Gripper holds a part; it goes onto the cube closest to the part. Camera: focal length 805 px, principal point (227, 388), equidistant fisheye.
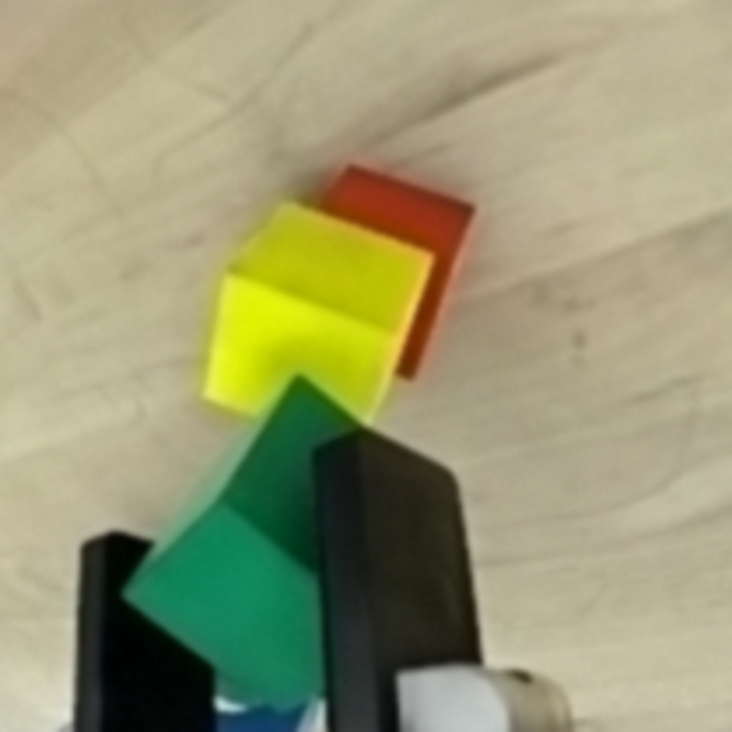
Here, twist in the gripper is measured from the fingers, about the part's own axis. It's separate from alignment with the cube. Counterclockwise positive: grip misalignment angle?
+17°

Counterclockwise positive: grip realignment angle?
-17°

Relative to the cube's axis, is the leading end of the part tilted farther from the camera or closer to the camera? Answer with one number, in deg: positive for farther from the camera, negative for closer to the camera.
4

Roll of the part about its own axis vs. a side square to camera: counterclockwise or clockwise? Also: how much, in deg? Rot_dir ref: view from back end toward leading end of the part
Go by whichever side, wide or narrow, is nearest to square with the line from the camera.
Clockwise, 17 degrees

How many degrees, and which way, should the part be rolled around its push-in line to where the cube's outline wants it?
22° counterclockwise.

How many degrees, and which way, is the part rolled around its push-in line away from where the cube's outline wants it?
22° clockwise.

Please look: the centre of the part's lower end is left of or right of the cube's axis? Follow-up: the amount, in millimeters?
Right, 13.2 mm

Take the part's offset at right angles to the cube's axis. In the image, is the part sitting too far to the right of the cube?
Yes
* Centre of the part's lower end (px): (322, 484)
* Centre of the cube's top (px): (291, 370)
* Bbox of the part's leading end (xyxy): [202, 368, 454, 579]
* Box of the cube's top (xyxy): [201, 270, 397, 461]
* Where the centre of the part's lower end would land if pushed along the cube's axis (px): (356, 415)
